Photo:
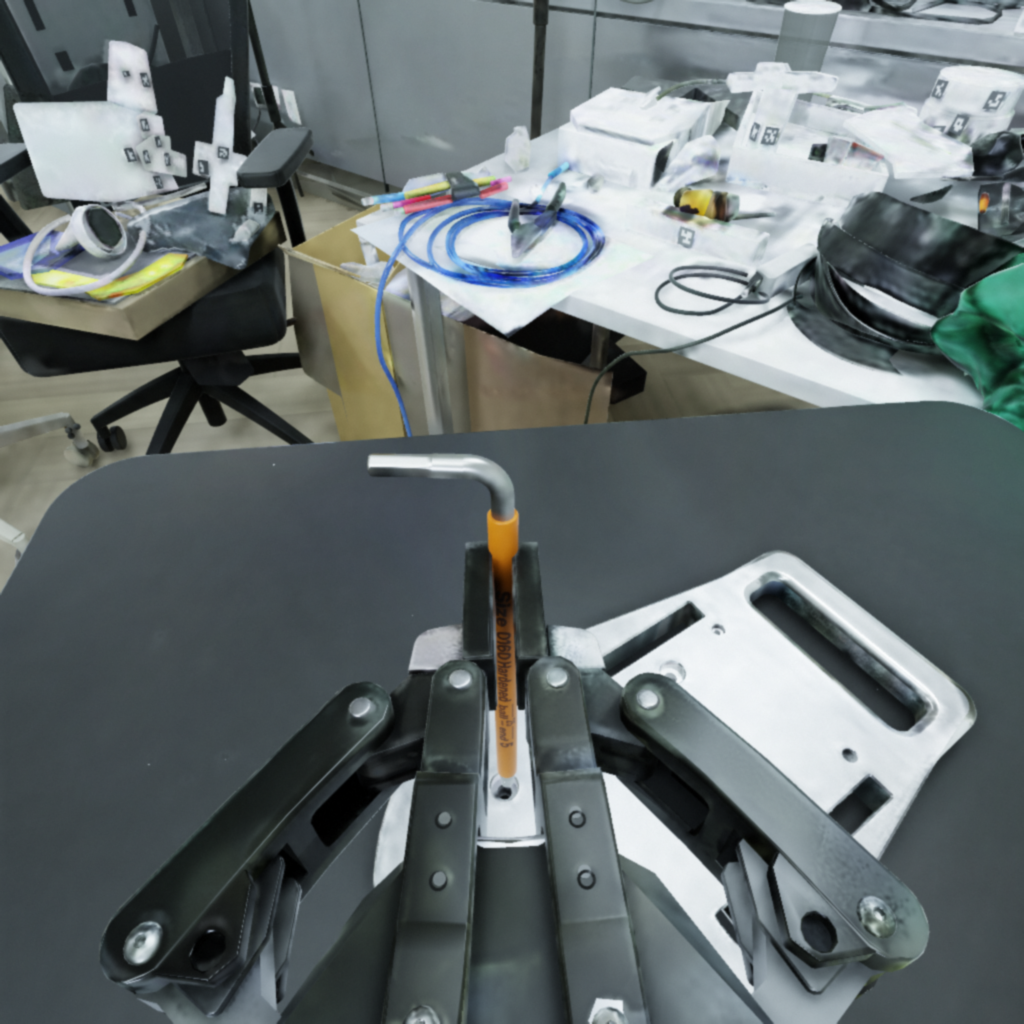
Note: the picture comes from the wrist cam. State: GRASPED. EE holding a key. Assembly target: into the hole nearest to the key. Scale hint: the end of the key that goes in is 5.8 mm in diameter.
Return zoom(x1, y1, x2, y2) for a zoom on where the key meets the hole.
zoom(390, 720, 560, 890)
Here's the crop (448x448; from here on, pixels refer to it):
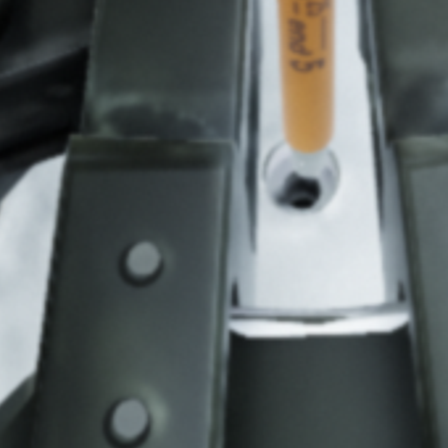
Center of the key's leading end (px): [309, 164]
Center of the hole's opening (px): [300, 175]
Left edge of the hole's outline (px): [264, 177]
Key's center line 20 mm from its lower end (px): [307, 98]
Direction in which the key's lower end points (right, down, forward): [0.01, 0.75, 0.66]
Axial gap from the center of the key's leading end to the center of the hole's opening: 0.031 m
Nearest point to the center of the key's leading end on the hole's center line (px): [296, 99]
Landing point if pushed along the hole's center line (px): [312, 236]
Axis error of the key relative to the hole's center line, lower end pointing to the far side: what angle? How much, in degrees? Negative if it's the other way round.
-5
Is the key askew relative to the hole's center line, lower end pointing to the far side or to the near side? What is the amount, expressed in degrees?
5° to the near side
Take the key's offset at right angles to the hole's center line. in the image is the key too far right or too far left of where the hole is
too far right
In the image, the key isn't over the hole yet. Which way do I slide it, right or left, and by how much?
Left, 1 mm
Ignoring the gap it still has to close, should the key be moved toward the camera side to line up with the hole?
No
